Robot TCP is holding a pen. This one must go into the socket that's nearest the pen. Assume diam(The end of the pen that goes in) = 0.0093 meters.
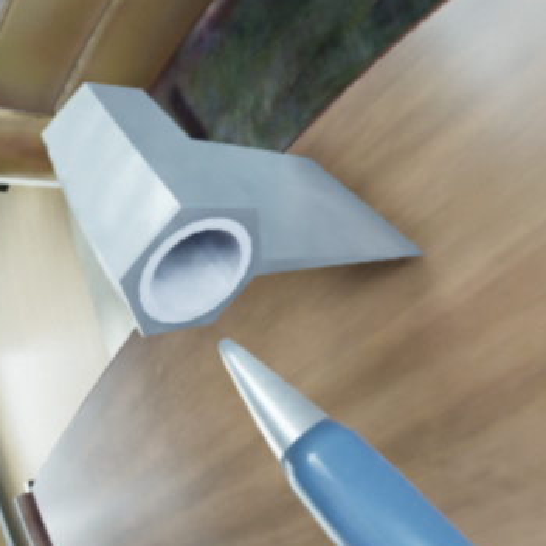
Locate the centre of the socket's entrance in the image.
(197, 273)
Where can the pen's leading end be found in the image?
(221, 340)
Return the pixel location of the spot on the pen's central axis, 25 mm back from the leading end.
(372, 512)
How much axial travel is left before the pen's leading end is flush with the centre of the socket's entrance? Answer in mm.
9.4 mm
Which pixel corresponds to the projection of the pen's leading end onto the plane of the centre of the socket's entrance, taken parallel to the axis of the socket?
(183, 289)
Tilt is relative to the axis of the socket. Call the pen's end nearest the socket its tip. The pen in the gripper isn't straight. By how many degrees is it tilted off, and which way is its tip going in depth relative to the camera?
6°, tip toward the camera
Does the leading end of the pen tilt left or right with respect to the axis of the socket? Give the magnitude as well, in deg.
Left, 1°
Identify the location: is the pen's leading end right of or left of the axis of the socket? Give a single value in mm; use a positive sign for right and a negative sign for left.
-2.6
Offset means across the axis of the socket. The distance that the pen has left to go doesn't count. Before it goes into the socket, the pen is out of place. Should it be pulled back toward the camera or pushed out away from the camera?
Pulled back
